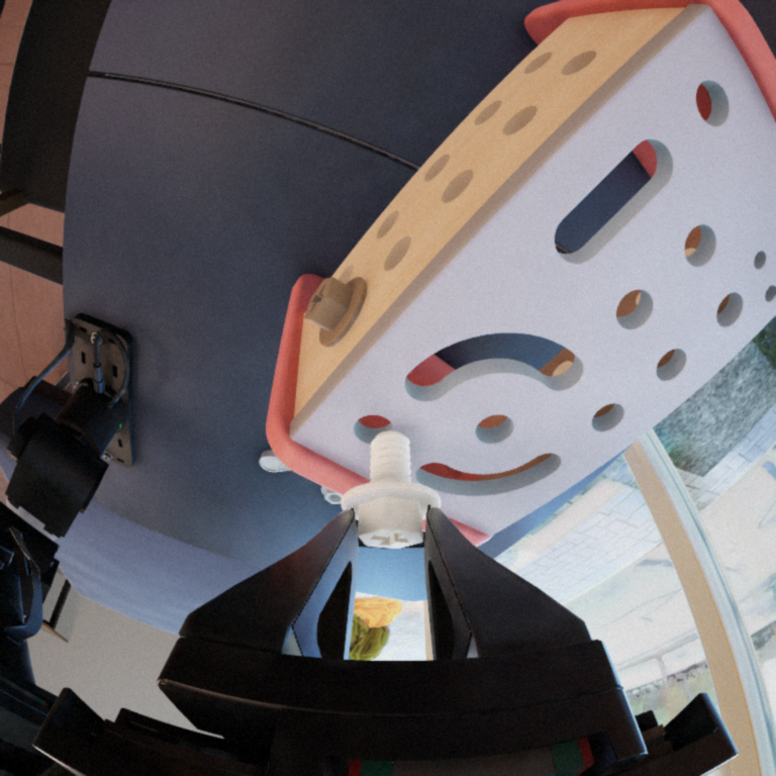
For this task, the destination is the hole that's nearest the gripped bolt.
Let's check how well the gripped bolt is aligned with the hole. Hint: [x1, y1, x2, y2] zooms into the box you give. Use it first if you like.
[310, 390, 500, 580]
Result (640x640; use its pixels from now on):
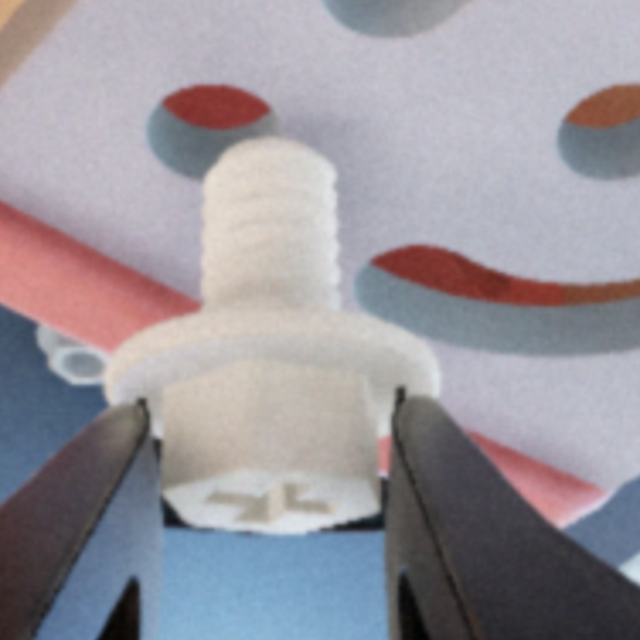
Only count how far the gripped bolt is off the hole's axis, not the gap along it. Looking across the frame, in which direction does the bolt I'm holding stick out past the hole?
To the right.
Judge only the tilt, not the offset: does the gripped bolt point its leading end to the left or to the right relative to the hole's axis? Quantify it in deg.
left, 1°
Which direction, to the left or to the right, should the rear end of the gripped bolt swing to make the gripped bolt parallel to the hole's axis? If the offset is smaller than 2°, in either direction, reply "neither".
neither
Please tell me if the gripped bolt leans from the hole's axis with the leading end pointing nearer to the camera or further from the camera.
nearer
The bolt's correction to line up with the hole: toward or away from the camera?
Away
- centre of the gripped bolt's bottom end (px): [273, 164]
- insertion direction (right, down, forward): [0.01, -0.62, 0.79]
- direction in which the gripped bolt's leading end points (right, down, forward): [-0.01, -0.77, 0.64]
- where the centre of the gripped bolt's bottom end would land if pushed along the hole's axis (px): [273, 123]
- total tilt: 12°
